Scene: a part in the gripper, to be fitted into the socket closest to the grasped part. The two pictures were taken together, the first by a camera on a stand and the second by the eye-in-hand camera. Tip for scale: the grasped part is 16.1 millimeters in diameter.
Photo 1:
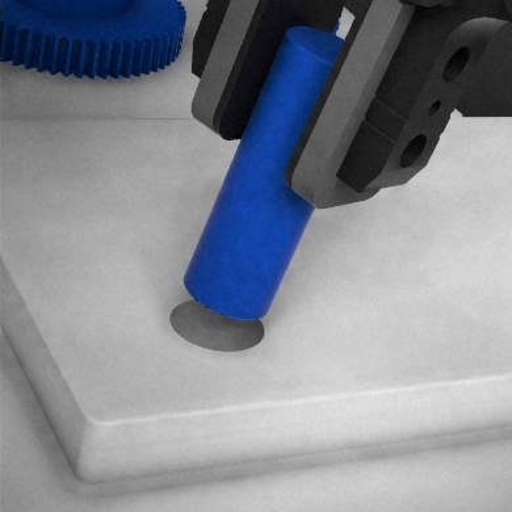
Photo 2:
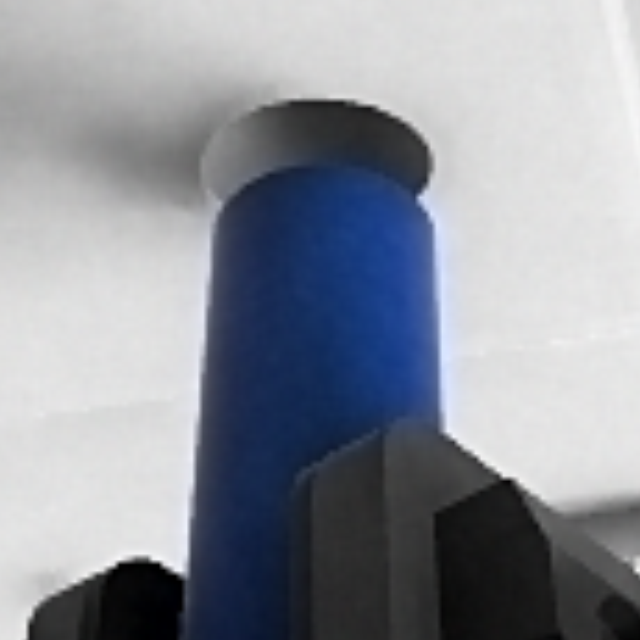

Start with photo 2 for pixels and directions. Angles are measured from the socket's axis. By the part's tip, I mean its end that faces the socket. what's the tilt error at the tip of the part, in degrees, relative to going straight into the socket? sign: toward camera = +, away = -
-11°
